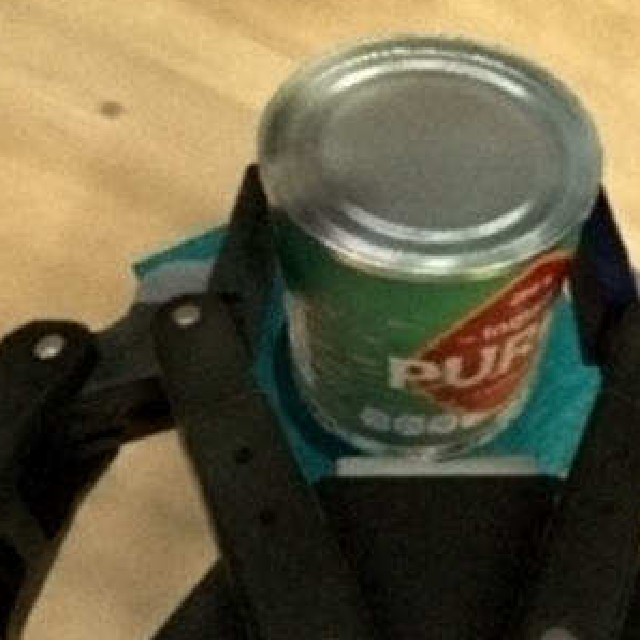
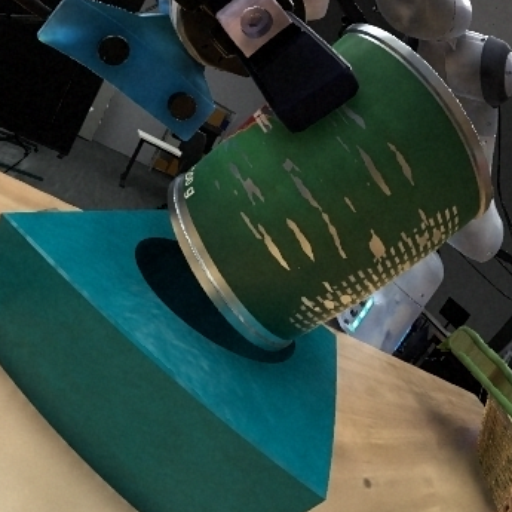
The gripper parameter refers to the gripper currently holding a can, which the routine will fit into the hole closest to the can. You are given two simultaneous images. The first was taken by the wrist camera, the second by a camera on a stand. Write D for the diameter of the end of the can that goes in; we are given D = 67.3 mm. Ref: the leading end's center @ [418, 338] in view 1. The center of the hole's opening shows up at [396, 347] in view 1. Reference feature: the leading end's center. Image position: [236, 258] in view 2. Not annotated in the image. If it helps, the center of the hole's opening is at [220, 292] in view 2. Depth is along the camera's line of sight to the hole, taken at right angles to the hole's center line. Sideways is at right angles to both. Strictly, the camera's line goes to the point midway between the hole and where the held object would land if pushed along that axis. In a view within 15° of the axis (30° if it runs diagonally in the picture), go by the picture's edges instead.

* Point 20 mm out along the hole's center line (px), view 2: [251, 246]

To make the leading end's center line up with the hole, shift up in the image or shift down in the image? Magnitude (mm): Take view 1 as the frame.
0.3 mm down

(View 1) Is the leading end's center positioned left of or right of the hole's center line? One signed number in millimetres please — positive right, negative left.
+3.6

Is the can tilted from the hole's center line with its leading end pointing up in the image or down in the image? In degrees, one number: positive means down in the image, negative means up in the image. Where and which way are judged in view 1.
+20.1

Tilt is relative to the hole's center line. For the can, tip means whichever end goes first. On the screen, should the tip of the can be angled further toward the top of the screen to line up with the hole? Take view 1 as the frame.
Yes
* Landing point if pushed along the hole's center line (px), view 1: [408, 347]
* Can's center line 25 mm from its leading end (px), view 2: [296, 216]
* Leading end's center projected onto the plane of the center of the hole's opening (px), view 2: [213, 291]
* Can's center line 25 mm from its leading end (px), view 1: [423, 284]
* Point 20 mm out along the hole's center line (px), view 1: [409, 334]

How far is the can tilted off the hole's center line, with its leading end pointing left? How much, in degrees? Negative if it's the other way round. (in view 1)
-9.0
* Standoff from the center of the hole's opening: 14.2 mm

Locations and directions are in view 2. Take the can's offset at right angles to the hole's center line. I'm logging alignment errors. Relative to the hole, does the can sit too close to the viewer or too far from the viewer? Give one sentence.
It sits too close to the viewer.

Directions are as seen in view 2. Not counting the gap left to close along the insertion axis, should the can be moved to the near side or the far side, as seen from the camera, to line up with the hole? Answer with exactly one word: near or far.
far

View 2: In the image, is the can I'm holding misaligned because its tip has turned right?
No

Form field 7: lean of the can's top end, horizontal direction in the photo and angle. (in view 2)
Right, 21.3°

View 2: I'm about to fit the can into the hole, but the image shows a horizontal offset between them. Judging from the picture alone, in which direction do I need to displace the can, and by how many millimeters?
Right, 2.1 mm.

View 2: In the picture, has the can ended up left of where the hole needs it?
Yes
